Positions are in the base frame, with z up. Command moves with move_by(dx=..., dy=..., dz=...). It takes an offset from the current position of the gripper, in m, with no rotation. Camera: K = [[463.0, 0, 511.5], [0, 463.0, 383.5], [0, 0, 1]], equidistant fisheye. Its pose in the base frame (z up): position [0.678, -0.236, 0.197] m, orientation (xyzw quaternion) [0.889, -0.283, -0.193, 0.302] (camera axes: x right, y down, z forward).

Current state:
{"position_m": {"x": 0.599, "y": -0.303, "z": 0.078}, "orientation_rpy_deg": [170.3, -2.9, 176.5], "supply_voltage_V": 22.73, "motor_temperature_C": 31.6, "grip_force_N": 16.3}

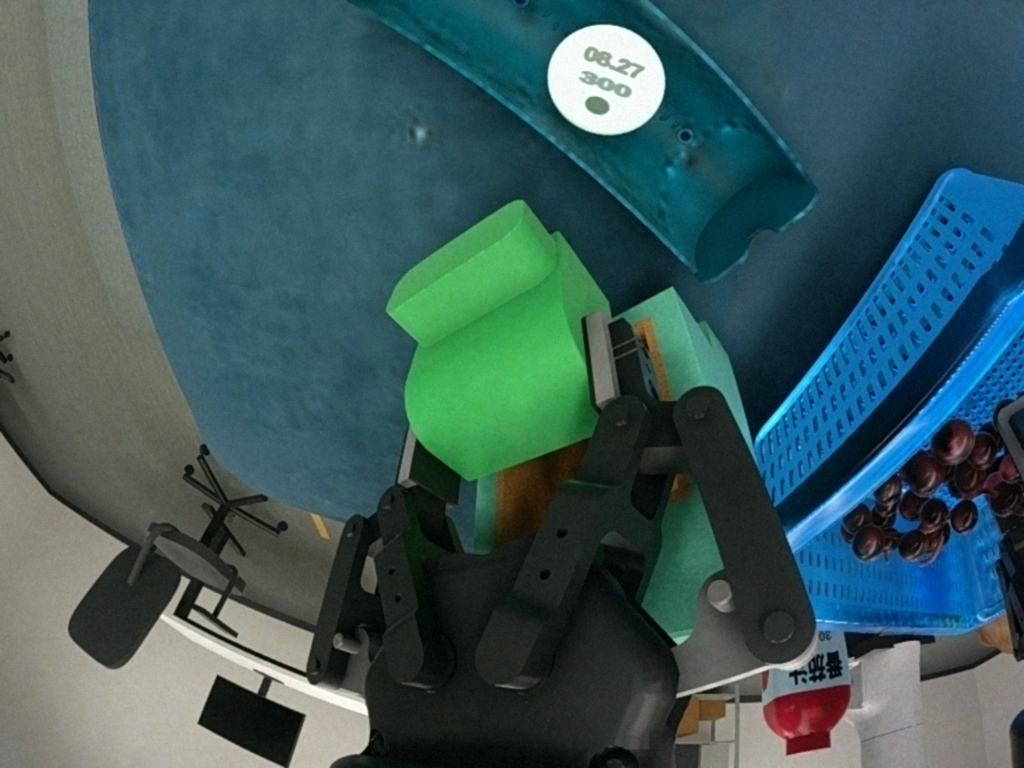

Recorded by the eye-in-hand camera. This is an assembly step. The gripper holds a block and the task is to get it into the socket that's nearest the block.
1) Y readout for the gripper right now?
-0.303

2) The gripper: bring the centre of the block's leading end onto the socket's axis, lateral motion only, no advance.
move_by(dx=0.006, dy=-0.004, dz=0.016)
